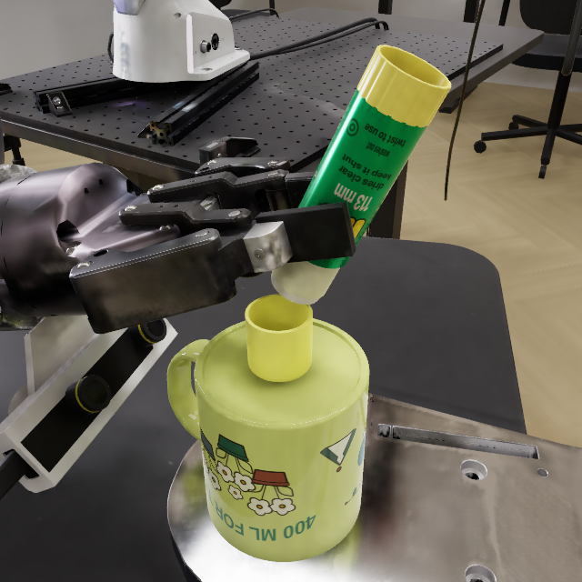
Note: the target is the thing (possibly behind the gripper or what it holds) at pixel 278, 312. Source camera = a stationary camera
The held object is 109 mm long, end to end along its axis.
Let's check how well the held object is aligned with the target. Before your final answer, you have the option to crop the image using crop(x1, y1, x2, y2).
crop(140, 70, 490, 420)
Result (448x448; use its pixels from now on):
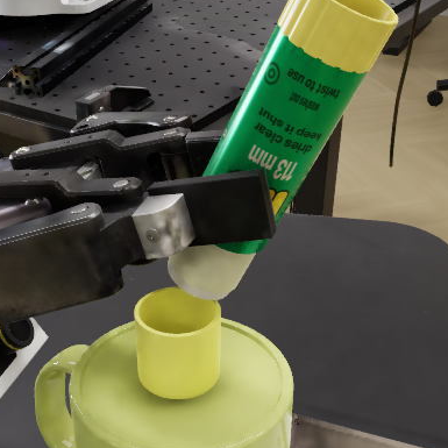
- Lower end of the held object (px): (198, 276)
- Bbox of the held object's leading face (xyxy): [166, 253, 229, 301]
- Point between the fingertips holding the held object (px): (284, 178)
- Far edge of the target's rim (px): (177, 288)
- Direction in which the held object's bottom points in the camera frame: [-0.38, 0.71, 0.59]
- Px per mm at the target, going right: 2.8
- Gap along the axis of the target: 7.9 mm
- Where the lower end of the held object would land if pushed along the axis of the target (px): (198, 295)
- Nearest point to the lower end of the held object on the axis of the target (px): (177, 292)
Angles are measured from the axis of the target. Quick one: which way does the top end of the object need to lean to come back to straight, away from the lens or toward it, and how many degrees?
Away from the lens, 7°
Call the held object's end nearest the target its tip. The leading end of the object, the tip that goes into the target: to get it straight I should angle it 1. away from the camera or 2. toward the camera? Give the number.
2
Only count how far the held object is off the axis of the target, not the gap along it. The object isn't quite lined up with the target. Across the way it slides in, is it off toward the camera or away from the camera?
away
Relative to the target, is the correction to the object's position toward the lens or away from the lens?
Toward the lens
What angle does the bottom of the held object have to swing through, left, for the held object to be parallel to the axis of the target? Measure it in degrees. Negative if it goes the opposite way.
-23
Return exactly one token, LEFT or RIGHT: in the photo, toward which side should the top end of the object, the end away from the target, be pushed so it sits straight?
LEFT
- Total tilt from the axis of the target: 24 degrees
